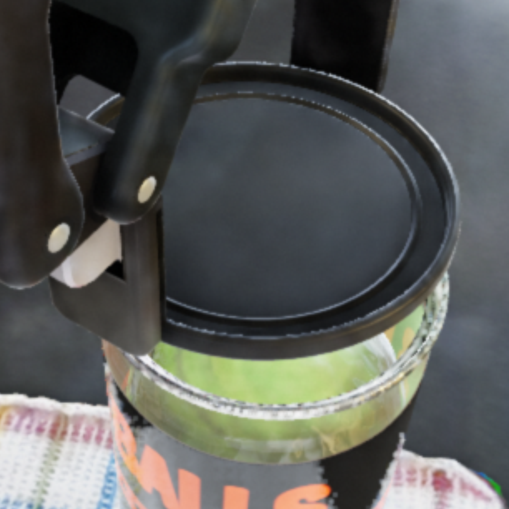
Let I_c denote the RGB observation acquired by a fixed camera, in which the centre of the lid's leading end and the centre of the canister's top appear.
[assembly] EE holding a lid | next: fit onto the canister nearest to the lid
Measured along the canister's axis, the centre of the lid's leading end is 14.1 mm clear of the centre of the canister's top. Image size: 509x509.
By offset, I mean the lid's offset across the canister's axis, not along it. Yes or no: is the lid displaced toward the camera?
No
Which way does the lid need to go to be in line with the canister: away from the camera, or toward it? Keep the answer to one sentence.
It needs to go toward the camera.
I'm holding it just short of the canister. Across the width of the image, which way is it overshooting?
To the left.
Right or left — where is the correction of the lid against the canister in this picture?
Right
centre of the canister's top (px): (268, 261)
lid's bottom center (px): (252, 200)
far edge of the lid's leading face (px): (262, 80)
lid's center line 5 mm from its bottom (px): (253, 182)
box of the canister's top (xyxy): [90, 146, 450, 412]
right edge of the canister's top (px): (450, 275)
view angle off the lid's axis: 46°
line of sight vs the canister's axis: 42°
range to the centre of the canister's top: 19.8 cm
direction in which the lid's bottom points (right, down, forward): [0.00, 0.71, 0.71]
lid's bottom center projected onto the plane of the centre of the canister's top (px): (249, 247)
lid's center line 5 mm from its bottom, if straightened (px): (253, 182)
